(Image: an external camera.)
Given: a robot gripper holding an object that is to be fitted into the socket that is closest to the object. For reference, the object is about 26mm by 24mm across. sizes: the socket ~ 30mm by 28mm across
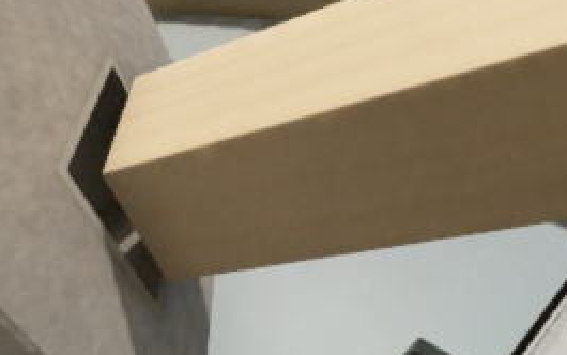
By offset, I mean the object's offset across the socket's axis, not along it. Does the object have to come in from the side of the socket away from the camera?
Yes
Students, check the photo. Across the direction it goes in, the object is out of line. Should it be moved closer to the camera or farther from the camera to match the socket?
Closer
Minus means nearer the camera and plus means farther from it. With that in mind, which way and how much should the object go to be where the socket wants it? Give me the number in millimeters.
-2 mm
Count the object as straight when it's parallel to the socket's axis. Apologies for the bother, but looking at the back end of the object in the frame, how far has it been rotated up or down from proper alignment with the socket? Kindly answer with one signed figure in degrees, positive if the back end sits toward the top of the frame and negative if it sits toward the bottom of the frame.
-2.0°
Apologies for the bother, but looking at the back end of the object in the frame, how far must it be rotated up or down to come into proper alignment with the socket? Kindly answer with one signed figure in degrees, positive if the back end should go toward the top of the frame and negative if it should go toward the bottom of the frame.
+2.0°
